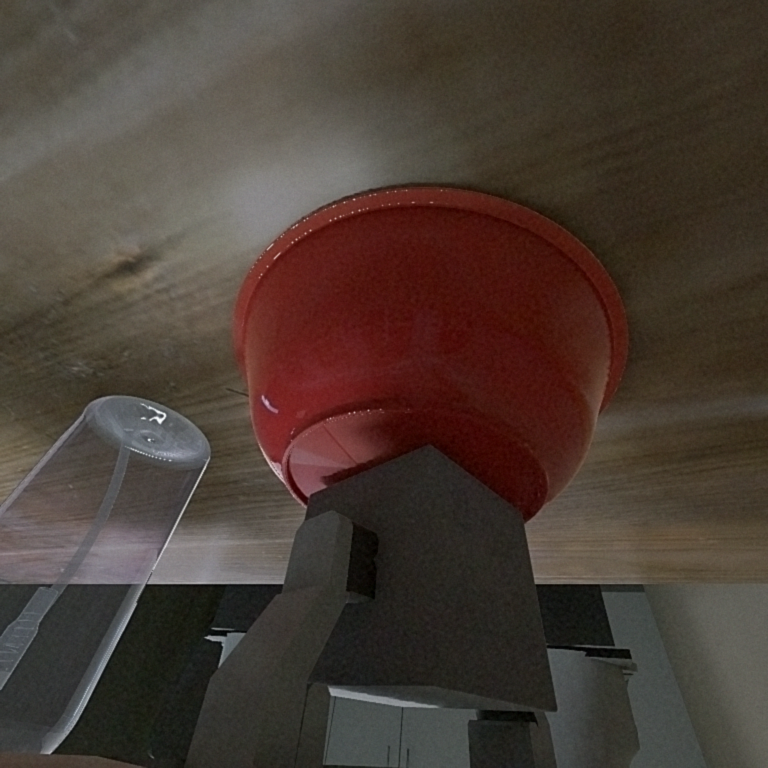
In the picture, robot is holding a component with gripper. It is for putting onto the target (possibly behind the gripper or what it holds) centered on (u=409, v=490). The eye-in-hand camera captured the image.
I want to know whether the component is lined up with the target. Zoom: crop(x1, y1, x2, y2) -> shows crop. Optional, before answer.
crop(170, 290, 630, 750)
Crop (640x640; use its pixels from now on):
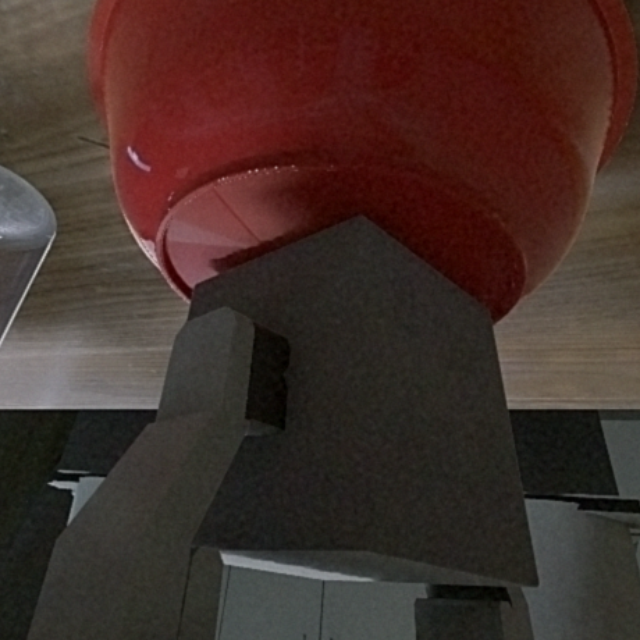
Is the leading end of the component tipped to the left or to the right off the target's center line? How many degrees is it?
Left, 3°
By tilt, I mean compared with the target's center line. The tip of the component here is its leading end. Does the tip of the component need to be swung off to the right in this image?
Yes.
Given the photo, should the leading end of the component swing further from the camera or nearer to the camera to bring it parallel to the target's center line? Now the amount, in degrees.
Further, 1°
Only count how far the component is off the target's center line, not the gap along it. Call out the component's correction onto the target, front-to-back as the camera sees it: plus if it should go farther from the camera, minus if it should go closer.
-3.6 mm
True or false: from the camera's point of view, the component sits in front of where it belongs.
False
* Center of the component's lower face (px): (341, 296)
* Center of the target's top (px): (333, 279)
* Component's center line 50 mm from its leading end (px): (337, 545)
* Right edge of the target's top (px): (474, 292)
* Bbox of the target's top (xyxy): [197, 194, 475, 337]
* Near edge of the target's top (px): (337, 194)
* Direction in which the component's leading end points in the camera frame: [0.07, -0.73, 0.68]
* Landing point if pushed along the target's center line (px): (342, 287)
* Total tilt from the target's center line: 3°
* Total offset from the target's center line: 0.44 cm
